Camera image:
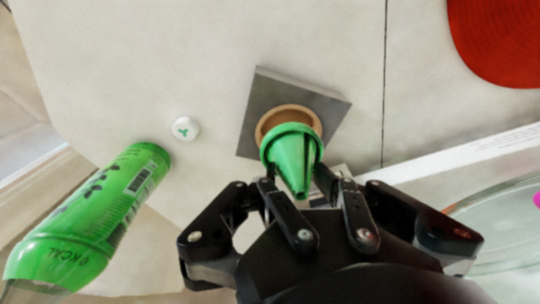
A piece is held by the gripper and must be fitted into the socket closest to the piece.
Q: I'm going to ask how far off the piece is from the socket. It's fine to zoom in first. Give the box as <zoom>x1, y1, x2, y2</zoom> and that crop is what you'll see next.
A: <zoom>210, 30, 390, 210</zoom>
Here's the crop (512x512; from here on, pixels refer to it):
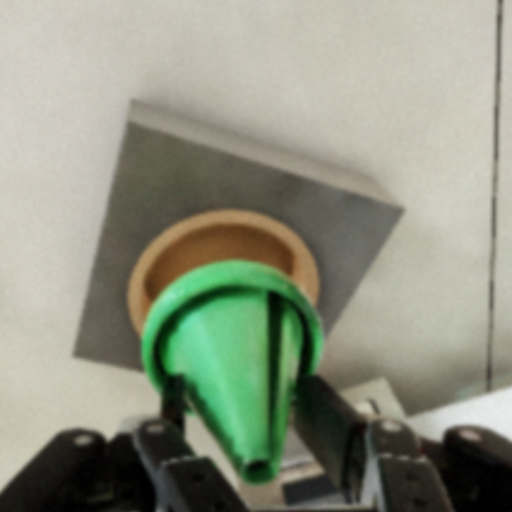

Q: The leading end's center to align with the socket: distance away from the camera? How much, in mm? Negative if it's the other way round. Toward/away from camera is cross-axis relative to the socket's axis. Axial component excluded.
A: -6.2

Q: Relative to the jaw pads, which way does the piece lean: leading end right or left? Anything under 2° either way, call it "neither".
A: neither

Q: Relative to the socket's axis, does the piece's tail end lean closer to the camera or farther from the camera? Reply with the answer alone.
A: closer

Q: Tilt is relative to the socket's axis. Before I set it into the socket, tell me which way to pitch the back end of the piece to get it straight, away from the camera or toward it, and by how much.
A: Away from the camera by 4°

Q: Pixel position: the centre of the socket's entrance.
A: (222, 301)

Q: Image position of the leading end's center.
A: (229, 341)

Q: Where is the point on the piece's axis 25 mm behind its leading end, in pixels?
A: (237, 378)

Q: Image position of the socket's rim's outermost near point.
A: (208, 225)

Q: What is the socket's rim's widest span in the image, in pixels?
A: 167

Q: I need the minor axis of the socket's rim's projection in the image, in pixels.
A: 140

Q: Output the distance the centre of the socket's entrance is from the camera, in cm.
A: 20.9 cm

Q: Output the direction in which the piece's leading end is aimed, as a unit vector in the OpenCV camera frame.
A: [-0.02, -0.55, 0.84]

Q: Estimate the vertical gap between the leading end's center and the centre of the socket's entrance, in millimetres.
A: 20.3

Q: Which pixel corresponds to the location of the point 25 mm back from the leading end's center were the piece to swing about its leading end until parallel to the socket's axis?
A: (237, 382)

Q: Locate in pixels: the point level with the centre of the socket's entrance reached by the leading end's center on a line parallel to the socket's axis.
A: (224, 313)
